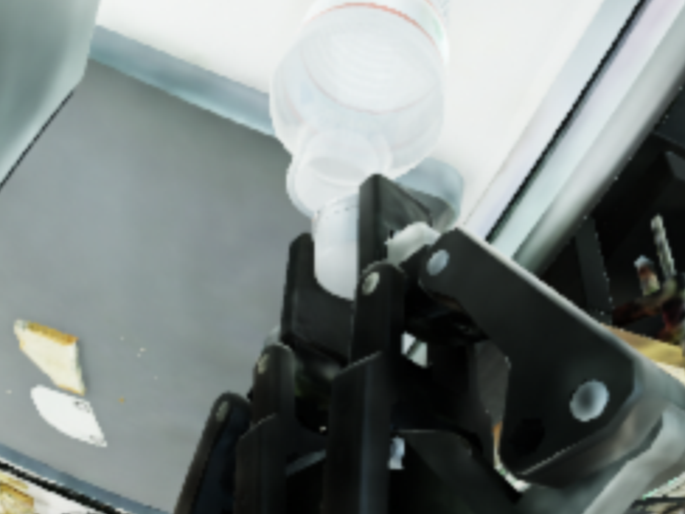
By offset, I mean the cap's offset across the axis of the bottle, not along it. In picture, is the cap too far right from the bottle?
Yes
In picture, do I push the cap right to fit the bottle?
No
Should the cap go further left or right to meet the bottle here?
left
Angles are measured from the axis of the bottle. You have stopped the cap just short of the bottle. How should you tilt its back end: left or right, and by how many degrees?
Left, 10.5°
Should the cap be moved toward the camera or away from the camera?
toward the camera
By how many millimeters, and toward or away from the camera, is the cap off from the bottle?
8 mm away from the camera.
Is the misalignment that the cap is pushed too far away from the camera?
Yes
